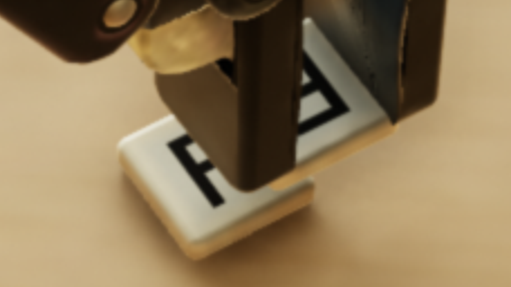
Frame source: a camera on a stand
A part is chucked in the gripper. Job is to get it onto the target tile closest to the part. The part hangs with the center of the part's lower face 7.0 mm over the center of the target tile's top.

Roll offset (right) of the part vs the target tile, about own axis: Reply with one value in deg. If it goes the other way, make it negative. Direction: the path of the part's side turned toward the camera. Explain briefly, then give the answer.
Across its lower end, its midline runs from [232, 142] to [360, 79]
Matched to the target tile, that would run from [233, 143] to [359, 79]
So it's rolled about 1° left
So: -1
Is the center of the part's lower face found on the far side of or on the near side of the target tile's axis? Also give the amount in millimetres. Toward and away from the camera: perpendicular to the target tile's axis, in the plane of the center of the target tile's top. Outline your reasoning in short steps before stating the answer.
Lower end at [296, 111], target tile at [216, 161]
Gap along the axis ≈ 7.0 mm
Pushed straight on, it lands at [292, 142]
Its miss has a component of 27.6 px to the far side
Scale that way ≈ 6.65 px/mm
Offset = 27.6 / 6.65 = 4.2 mm
So: 4.2 mm to the far side
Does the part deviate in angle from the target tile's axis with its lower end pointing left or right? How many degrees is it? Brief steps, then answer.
Lower end at [296, 111]
10 mm back along its center line: [302, 64]
If it were straight, that would be at [302, 64]
The difference has a component of 0.3 px left
At about 8.25 px/mm, that's 0.3 / 8.25 = 0.0 mm
Its top leans asin(0.0 / 10) = 0° that way
So: 0 deg
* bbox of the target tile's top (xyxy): [112, 76, 321, 250]
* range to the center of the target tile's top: 43.2 cm
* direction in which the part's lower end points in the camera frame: [-0.04, 0.54, 0.84]
